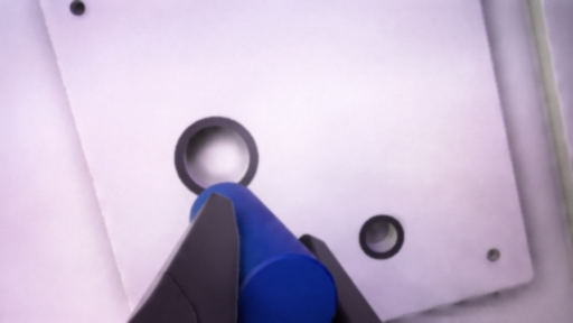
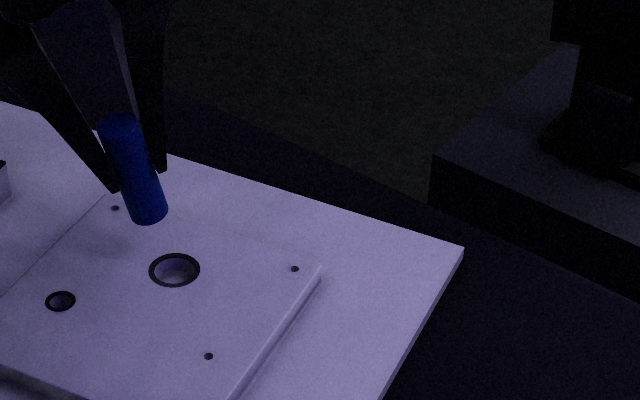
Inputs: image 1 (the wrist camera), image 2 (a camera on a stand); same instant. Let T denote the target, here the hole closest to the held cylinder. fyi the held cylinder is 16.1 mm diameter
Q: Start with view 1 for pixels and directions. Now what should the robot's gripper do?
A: Tilt the held cylinder's back end 12 degrees left and 4 degrees up in the image, pivoting on its leading end. Move the held cylinder 2.9 mm left and 9.4 mm up in the image. Then slide it straight in.
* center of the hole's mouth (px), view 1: (216, 158)
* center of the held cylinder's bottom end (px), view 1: (225, 217)
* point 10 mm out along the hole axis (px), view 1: (215, 163)
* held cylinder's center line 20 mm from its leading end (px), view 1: (245, 245)
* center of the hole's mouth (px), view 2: (174, 269)
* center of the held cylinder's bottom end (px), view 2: (149, 212)
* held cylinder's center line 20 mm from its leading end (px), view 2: (136, 178)
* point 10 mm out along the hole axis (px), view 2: (173, 252)
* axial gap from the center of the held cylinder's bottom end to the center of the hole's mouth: 28.5 mm
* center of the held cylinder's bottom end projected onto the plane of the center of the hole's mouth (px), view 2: (153, 263)
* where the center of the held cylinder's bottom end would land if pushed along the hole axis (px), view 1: (228, 193)

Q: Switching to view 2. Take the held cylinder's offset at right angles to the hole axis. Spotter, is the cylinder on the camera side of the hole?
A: No

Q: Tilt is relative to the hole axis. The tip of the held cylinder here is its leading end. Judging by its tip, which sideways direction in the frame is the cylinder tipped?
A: Right

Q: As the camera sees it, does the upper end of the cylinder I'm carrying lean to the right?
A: No
